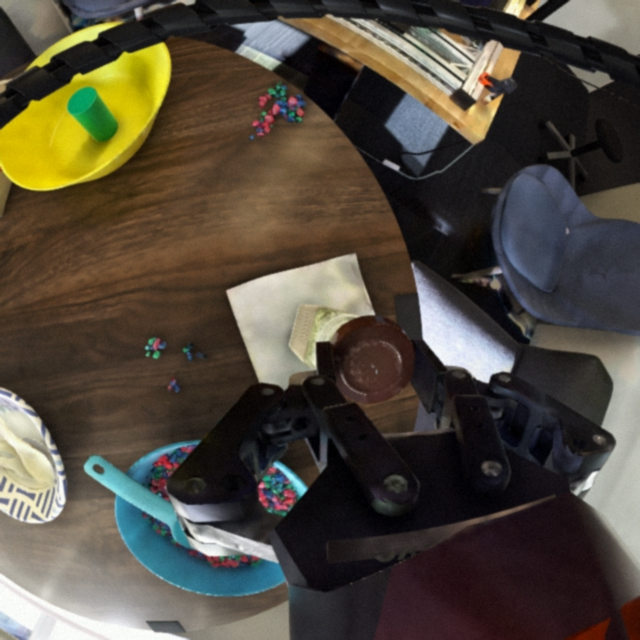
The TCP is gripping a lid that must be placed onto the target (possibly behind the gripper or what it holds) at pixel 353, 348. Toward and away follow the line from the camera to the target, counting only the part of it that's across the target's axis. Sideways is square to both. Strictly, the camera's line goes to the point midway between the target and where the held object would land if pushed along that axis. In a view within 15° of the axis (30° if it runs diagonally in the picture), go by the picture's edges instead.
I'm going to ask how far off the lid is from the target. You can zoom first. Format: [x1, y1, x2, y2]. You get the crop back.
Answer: [260, 280, 420, 440]
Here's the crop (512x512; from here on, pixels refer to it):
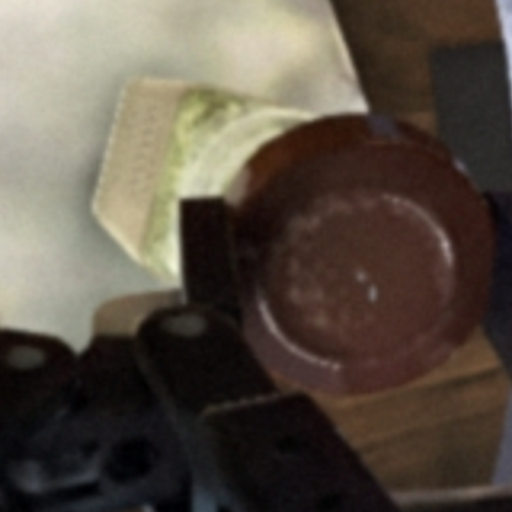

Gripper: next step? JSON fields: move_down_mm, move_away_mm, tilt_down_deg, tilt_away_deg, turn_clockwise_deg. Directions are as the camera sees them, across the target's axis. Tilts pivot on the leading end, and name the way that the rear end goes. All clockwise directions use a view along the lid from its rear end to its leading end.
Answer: {"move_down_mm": -0.1, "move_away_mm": -0.2, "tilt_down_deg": -19, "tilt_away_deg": 4, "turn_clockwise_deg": 0}

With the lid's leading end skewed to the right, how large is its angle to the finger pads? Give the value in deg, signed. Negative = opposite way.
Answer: 2

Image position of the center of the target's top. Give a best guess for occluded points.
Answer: [297, 218]

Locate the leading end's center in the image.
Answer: [348, 242]

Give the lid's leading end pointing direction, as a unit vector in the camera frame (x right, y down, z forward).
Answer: [-0.02, -0.33, 0.94]

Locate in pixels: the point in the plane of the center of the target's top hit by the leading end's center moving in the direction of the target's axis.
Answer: [298, 219]

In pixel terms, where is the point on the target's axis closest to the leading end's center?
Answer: [348, 241]

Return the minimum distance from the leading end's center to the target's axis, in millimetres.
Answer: 0.2 mm
